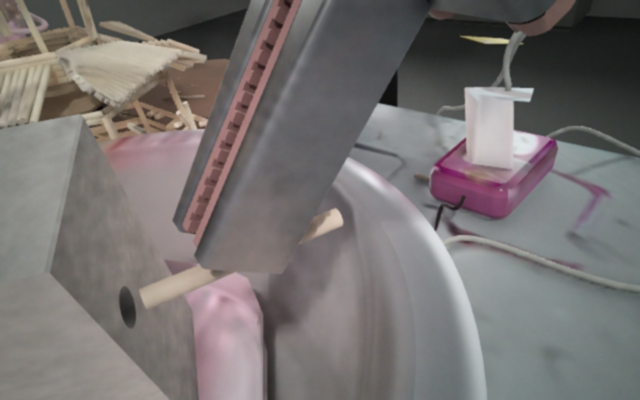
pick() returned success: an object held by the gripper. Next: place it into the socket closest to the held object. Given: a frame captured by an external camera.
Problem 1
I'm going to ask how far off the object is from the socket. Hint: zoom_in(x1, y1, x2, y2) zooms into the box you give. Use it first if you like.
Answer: zoom_in(50, 170, 280, 400)
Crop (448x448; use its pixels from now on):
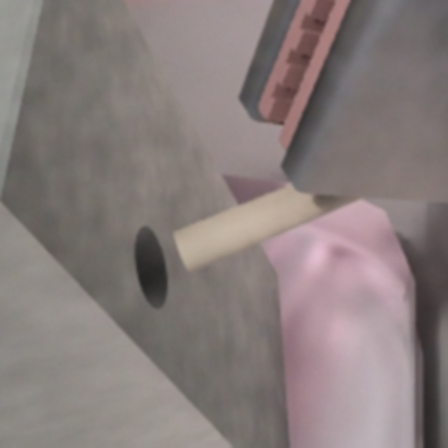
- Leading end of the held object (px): (182, 252)
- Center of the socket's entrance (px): (151, 267)
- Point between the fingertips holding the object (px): (356, 128)
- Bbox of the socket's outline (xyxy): [134, 226, 167, 309]
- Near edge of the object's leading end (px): (179, 252)
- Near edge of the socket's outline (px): (136, 271)
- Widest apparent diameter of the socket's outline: 84 px
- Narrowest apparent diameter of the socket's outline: 30 px
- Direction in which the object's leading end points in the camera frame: [-0.87, 0.35, -0.35]
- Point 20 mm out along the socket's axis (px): (315, 224)
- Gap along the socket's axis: 7.5 mm
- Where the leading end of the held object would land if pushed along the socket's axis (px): (109, 271)
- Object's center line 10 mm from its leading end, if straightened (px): (275, 228)

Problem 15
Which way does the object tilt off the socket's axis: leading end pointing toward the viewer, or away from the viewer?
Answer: Toward

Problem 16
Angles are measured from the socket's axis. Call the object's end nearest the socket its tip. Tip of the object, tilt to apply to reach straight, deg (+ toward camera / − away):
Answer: -10.8°

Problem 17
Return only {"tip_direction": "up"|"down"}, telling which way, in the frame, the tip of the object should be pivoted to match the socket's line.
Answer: {"tip_direction": "up"}

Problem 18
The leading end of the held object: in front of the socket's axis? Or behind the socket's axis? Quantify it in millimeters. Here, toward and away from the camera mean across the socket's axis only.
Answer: 12.5 mm in front

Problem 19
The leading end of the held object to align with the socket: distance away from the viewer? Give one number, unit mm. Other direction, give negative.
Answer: 12.5
